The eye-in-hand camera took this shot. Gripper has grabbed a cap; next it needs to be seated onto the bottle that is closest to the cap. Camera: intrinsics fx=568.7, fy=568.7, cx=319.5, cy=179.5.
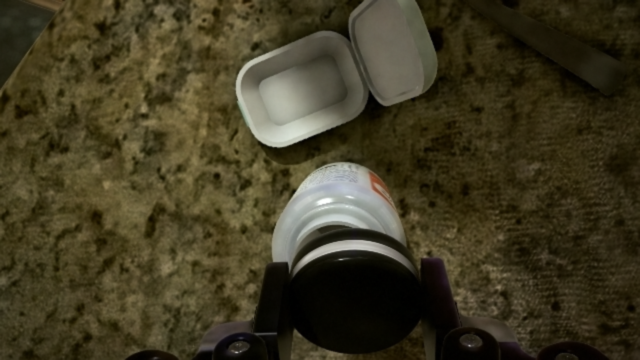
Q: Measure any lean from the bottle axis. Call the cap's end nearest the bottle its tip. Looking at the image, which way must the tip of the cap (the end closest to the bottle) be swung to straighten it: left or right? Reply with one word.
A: right

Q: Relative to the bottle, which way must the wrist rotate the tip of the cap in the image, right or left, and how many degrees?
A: Right, 2 degrees

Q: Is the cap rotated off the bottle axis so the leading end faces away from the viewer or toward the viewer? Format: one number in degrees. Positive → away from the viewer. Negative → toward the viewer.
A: -26

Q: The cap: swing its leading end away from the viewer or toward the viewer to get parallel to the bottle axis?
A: Away
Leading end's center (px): (354, 277)
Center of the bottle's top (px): (336, 268)
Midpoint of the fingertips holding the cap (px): (354, 285)
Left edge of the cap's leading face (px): (290, 274)
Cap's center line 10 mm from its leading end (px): (354, 300)
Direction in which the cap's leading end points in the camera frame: [0.04, -0.56, 0.83]
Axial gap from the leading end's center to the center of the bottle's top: 10.3 mm
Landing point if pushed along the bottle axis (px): (354, 267)
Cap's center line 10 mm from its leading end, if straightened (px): (353, 287)
